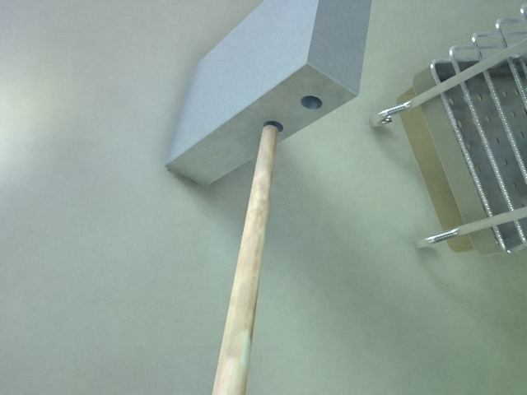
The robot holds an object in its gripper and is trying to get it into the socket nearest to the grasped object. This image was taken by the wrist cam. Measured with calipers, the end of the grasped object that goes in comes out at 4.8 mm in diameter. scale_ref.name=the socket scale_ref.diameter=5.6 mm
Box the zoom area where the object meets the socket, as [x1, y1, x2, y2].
[150, 60, 300, 210]
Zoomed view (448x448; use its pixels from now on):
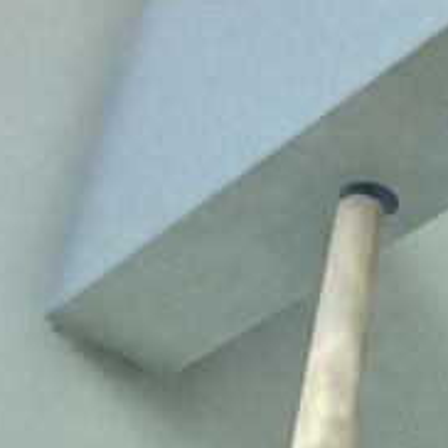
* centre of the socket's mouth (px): [369, 199]
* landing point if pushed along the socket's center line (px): [366, 185]
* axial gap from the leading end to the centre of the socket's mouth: 2.6 mm
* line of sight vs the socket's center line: 57 deg

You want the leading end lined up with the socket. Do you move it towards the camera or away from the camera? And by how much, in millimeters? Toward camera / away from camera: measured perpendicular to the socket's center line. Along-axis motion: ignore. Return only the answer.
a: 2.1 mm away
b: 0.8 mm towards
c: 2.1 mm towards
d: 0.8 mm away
a

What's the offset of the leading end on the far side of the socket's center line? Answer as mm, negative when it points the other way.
-2.1

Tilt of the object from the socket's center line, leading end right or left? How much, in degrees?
2 deg left

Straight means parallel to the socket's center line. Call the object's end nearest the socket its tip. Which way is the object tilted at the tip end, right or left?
Left
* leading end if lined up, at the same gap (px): [364, 223]
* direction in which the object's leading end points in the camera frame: [0.12, -0.79, 0.60]

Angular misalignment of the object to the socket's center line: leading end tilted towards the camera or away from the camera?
away

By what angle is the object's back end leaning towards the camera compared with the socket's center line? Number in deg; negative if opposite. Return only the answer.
10
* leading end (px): [361, 209]
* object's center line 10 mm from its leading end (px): [348, 293]
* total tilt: 11 deg
